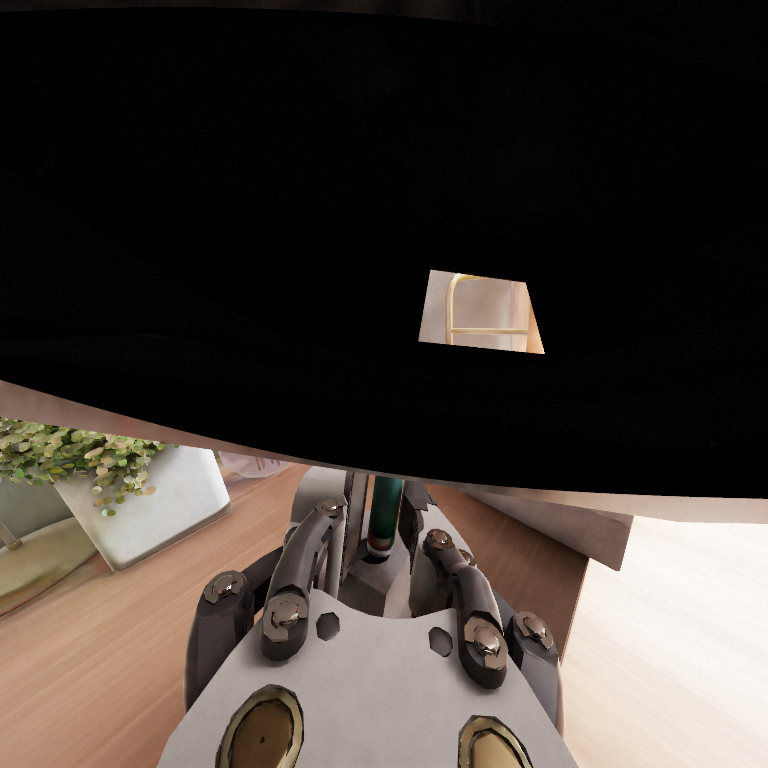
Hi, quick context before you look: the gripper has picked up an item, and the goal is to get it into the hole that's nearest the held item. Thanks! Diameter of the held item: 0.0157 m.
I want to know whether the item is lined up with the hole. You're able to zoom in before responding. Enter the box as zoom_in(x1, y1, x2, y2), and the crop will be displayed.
zoom_in(310, 440, 460, 590)
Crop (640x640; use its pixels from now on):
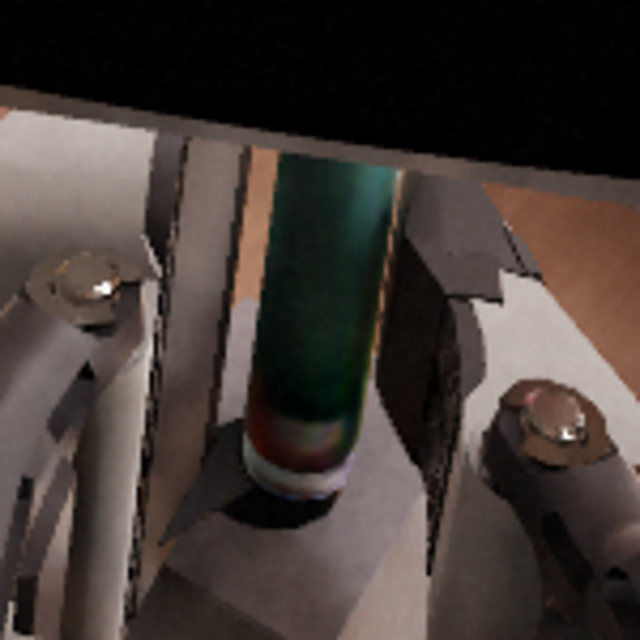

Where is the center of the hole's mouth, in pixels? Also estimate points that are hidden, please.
[268, 469]

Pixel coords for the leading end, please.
[296, 457]

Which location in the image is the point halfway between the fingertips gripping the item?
[333, 178]

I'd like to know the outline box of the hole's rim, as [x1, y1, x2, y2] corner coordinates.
[194, 416, 342, 530]

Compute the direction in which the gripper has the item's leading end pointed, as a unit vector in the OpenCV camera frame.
[-0.13, 0.98, 0.12]

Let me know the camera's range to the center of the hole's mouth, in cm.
17.1 cm

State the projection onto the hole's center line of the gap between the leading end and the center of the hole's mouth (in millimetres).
0.7 mm

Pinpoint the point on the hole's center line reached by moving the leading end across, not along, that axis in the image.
[269, 464]

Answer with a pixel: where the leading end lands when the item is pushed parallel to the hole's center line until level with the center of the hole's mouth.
[296, 462]
